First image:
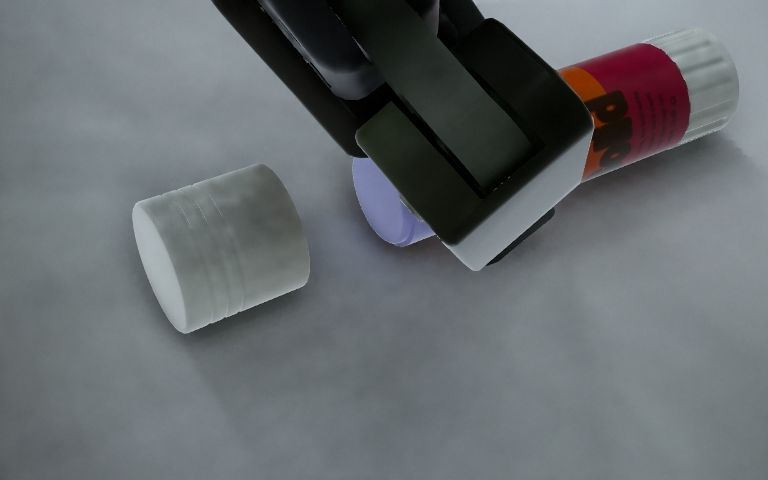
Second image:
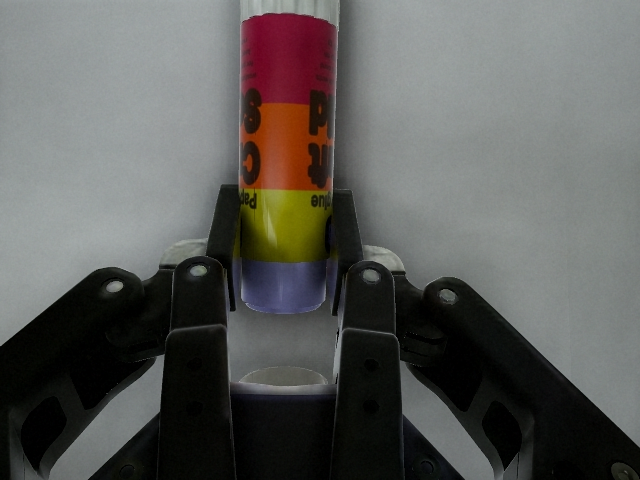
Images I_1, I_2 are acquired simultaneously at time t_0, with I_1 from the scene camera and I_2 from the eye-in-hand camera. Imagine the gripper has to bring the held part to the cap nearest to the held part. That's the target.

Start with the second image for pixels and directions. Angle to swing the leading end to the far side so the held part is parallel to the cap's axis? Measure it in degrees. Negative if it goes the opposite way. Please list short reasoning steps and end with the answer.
If it were straight, the held part would be seen about 76° from end-on
It's seen about 75° from end-on
Its rear end leans 76 - 75 = 1° to the near side, so its leading end points to the far side
Answer: -1
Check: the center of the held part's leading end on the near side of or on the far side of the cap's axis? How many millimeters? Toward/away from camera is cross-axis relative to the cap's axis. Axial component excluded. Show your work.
The second image: leading end at (283, 304), cap at (283, 382)
The first image: leading end at (376, 195), cap at (278, 225)
Let g be the gap along the axis, d the offset away from the second image's camera, and s the offset to the right in the second image
s ≈ -0.1 mm
In the second image it looks 24.3 mm out along the axis: 0.92 g + 0.4 d = 24.3
In the first image it looks 1.2 mm across the axis (down is positive): 0.67 d + 0.75 s = 1.2
Solving: g = 25.6 mm, d = 1.9 mm
Answer: far side, 1.9 mm
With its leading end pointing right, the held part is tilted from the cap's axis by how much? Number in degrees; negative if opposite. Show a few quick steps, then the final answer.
Leading end at (283, 304)
50 mm back along its center line: (286, 146)
If it were straight, that would be at (284, 146)
The difference has a component of 2.1 px right
At about 3.23 px/mm, that's 2.1 / 3.23 = 0.7 mm
Its rear end leans asin(0.7 / 50) = 1° that way, so its leading end points left
Answer: -1
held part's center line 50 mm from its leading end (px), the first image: (547, 134)
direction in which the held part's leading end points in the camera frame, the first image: [-0.86, 0.33, -0.40]
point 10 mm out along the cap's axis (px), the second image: (283, 353)
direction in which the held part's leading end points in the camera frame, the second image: [-0.03, 0.99, 0.12]
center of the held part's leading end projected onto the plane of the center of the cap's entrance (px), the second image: (282, 380)
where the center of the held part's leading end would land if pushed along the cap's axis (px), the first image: (278, 231)
